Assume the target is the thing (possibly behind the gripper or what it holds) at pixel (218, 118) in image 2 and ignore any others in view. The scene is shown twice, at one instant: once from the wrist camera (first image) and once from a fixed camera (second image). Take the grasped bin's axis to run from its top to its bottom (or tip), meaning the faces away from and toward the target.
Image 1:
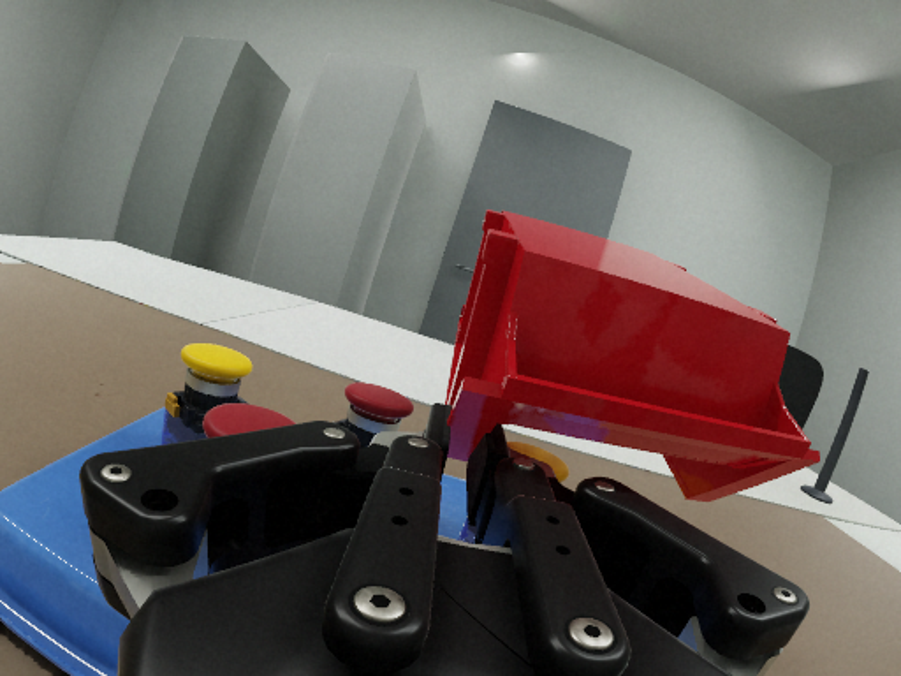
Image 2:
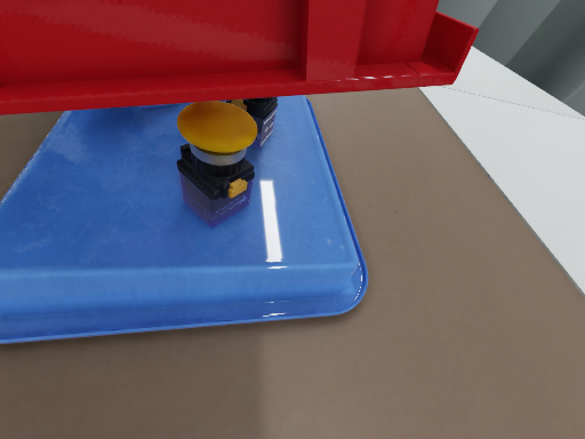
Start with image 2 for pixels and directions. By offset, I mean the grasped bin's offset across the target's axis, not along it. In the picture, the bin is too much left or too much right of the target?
Too much left
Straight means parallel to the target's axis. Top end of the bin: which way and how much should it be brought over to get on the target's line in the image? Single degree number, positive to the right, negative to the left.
13°
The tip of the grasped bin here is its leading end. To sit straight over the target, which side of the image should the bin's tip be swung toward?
Left
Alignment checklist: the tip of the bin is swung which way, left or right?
right
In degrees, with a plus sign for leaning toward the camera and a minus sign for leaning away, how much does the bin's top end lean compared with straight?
-5°
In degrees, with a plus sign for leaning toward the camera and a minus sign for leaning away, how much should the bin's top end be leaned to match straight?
+5°
